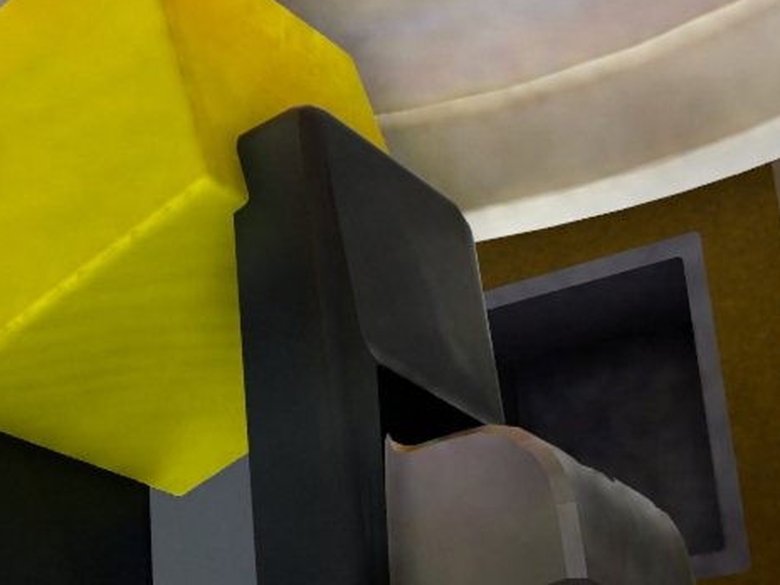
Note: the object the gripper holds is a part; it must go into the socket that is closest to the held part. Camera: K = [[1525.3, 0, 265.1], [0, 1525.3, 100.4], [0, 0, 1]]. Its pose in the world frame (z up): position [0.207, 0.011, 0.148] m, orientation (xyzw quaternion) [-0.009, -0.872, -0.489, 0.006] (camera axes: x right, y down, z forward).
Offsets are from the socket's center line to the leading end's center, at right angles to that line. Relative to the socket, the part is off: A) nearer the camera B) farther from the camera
B
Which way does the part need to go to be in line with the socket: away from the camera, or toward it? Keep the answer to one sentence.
It needs to go toward the camera.
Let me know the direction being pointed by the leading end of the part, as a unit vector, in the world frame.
[-0.62, 0.79, 0.01]
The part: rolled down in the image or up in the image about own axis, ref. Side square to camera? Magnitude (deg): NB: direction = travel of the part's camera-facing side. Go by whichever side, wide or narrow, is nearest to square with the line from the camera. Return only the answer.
36° down
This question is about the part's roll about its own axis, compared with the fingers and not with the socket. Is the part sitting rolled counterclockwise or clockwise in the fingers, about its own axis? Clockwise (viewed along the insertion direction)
counterclockwise
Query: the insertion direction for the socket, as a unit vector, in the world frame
[-0.62, 0.79, 0.00]
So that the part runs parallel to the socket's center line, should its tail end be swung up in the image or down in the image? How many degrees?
1° down
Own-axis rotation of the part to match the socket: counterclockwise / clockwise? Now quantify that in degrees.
18° clockwise
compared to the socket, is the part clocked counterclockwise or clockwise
counterclockwise
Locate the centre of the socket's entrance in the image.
(567, 425)
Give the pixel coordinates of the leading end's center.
(269, 270)
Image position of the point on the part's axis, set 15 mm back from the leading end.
(156, 209)
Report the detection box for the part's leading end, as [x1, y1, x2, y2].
[120, 55, 456, 500]
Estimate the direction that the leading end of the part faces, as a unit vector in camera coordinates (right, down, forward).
[0.63, 0.41, 0.67]
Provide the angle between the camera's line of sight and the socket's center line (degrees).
32
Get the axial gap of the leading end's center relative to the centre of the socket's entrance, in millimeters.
50
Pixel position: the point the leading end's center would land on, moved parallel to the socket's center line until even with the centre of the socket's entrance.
(552, 415)
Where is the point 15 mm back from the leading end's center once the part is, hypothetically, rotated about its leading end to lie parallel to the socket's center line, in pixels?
(155, 211)
